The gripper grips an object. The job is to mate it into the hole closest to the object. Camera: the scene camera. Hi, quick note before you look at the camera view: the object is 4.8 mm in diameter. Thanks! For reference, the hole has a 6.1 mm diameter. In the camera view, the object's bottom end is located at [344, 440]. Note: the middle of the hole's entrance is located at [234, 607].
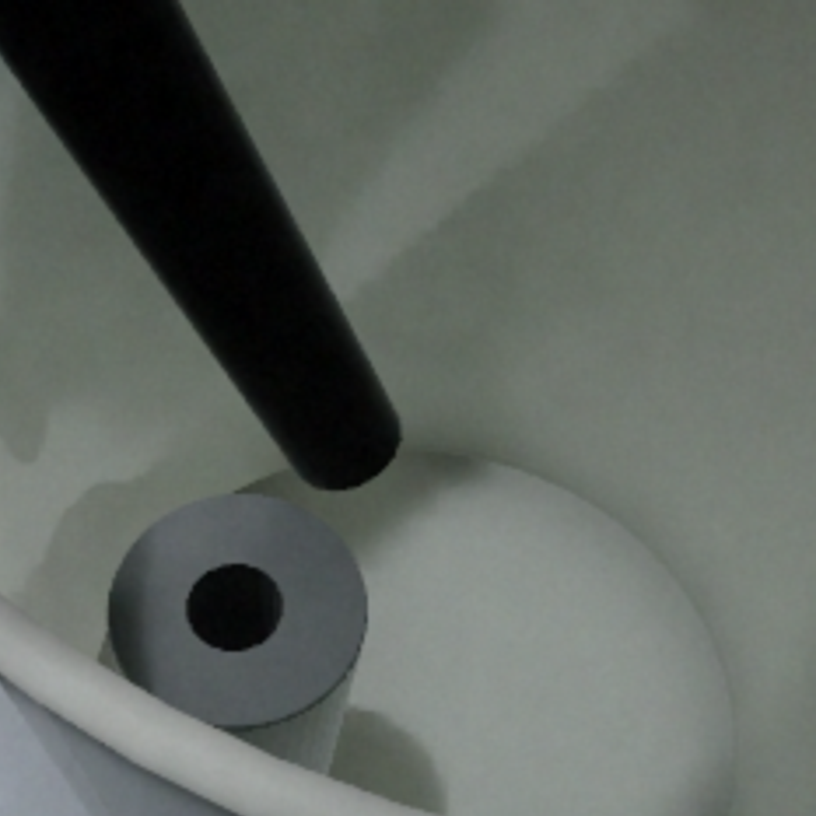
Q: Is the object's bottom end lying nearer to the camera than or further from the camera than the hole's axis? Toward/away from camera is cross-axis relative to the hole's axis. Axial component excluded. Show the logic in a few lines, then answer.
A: Lower end at [344, 440], hole at [234, 607]
Gap along the axis ≈ 28.9 mm
Pushed straight in, it lands at [307, 660]
Its miss has a component of 48.6 px nearer to the camera
Scale that way ≈ 14.56 px/mm
Offset = 48.6 / 14.56 = 3.3 mm
=> Nearer

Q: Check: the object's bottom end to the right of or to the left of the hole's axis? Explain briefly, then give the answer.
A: Lower end at [344, 440], hole at [234, 607]
Gap along the axis ≈ 28.9 mm
Pushed straight in, it lands at [307, 660]
Its miss has a component of 78.2 px to the right
Scale that way ≈ 16.14 px/mm
Offset = 78.2 / 16.14 = 4.8 mm
=> Right

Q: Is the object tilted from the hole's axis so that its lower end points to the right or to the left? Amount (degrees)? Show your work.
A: Lower end at [344, 440]
20 mm back along its center line: [181, 175]
If it were straight, that would be at [397, 128]
The difference has a component of 213.0 px to the left
At about 32.66 px/mm, that's 213.0 / 32.66 = 6.5 mm
Its top leans asin(6.5 / 20) = 19° that way, so its lower end points to the right
=> Right, 19°
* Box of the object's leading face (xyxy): [290, 390, 401, 491]
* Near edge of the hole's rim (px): [229, 651]
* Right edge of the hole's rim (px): [283, 609]
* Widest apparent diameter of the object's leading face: 118 px
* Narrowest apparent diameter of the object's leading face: 92 px
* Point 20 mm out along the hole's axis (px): [236, 463]
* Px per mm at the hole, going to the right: 15.8
